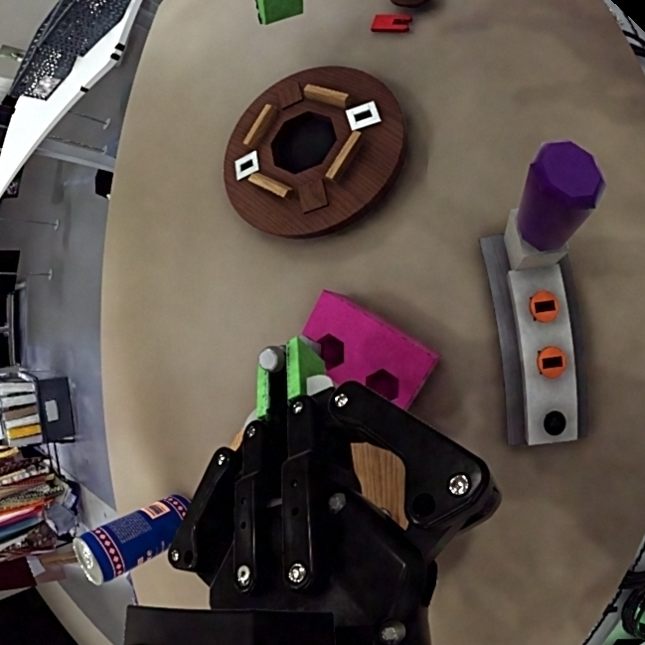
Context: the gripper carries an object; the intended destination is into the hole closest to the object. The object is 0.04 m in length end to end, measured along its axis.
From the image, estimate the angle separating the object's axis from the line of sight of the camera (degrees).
25 deg
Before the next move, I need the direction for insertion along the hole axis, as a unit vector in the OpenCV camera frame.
[0.52, -0.11, 0.84]
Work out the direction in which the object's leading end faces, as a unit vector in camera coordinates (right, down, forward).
[0.46, -0.11, 0.88]
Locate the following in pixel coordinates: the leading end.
(305, 354)
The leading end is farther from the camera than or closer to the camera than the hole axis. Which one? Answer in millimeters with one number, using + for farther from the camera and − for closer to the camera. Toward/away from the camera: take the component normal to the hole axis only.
0.0
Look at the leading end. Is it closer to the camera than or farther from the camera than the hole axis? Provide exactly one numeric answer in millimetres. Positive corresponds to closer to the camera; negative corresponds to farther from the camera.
0.0
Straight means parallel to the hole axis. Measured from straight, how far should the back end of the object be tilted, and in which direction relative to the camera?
4°, away from the camera
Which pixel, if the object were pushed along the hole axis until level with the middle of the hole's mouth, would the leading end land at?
(328, 351)
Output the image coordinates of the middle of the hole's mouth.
(328, 352)
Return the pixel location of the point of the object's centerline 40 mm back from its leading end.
(267, 359)
